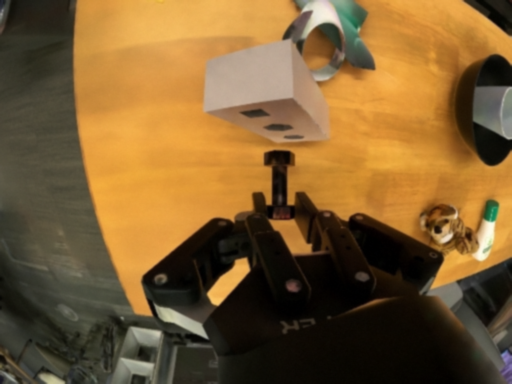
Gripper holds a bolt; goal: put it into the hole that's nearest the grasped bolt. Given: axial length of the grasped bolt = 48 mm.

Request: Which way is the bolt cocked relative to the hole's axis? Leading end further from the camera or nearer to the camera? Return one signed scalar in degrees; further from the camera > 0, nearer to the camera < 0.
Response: 3

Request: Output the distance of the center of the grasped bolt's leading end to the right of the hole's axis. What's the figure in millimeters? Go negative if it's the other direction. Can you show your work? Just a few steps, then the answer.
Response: Leading end at (279, 152), hole at (278, 127)
Gap along the axis ≈ 18.2 mm
Pushed straight in, it lands at (279, 127)
Its miss has a component of 1.0 px to the right
Scale that way ≈ 1.36 px/mm
Offset = 1.0 / 1.36 = 0.7 mm
So: 0.7

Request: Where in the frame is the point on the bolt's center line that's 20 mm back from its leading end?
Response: (279, 179)

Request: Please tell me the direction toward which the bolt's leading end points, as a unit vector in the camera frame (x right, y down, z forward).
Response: [0.01, -1.00, 0.02]

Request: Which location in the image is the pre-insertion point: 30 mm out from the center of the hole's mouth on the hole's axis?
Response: (278, 168)
